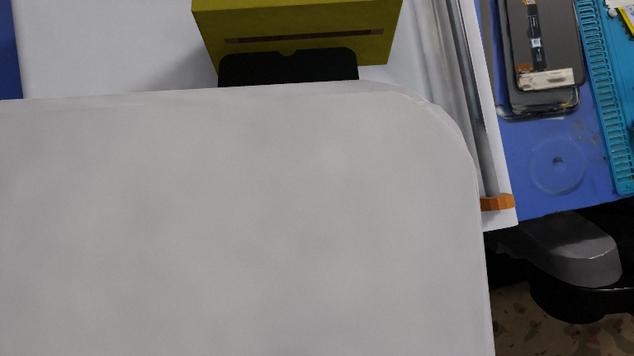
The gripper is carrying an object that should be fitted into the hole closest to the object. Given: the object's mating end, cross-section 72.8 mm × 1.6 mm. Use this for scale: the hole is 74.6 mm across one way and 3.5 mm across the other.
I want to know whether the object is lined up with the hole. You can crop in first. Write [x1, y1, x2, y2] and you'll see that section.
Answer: [160, 0, 500, 340]
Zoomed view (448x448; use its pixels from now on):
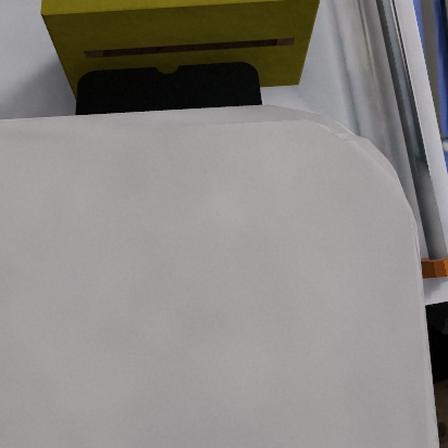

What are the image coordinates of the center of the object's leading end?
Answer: (167, 67)

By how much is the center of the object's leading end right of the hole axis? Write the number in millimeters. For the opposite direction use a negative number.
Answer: -10

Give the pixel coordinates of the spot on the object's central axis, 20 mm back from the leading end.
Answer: (168, 106)

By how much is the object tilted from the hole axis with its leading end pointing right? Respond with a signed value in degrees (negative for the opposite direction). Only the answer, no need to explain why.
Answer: 1

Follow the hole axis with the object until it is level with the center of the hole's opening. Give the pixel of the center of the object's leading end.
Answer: (166, 44)

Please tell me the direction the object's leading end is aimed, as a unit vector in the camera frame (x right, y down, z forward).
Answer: [-0.06, -0.91, 0.41]

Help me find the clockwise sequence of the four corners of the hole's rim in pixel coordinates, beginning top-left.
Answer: (101, 50), (277, 39), (276, 45), (103, 56)

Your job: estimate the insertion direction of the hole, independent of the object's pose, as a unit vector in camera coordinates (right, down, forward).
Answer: [-0.07, -0.92, 0.39]

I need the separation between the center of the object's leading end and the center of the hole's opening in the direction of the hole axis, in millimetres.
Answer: 13 mm

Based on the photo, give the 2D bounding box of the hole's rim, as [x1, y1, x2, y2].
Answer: [101, 39, 277, 56]

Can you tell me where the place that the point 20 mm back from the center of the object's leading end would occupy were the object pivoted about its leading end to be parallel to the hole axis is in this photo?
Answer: (169, 107)

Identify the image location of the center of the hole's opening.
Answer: (189, 47)

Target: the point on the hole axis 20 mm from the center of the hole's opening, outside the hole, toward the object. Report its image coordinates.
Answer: (192, 85)

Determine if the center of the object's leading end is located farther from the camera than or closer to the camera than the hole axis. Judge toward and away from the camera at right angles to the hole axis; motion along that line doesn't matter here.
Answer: Closer

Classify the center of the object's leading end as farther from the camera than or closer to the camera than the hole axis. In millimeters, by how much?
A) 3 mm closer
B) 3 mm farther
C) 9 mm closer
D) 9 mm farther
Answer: A

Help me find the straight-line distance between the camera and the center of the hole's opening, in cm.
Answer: 21.6 cm

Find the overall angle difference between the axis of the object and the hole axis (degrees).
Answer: 1°
